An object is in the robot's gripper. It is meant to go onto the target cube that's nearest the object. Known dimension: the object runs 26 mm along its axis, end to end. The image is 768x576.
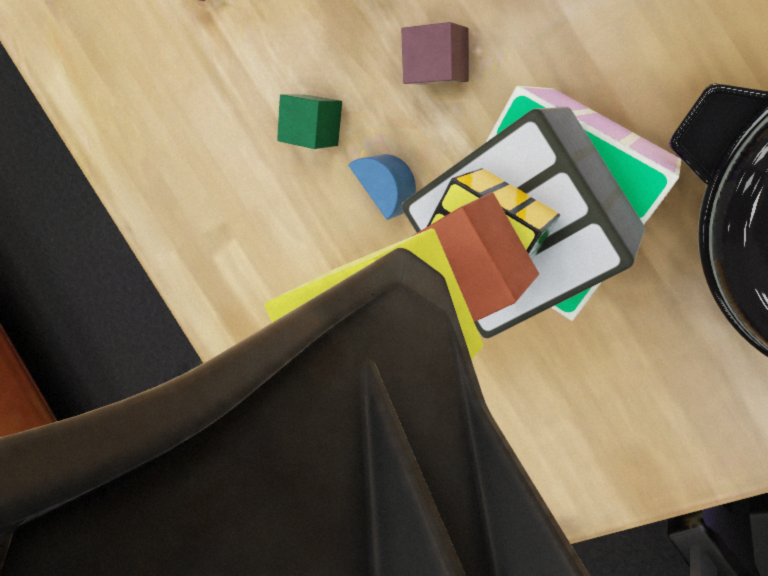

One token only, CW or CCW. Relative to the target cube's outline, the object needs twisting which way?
CCW
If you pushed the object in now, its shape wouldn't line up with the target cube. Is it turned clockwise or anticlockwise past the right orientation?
It's turned clockwise past it.
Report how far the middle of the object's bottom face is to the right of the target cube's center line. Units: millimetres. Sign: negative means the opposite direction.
+0.1
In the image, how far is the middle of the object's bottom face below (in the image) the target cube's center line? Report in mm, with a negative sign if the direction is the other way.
-0.3
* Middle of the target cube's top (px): [444, 278]
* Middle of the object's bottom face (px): [406, 305]
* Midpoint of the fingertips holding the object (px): [356, 298]
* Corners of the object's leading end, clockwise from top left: [334, 268], [434, 226], [485, 345], [381, 374]
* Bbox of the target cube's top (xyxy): [378, 205, 517, 344]
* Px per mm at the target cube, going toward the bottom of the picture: 4.0
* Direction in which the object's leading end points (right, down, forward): [0.44, -0.28, 0.85]
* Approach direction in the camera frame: [0.45, -0.28, 0.85]
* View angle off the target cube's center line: 26 degrees
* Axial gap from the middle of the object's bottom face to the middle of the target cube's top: 22.4 mm
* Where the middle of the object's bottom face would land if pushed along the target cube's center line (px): [445, 277]
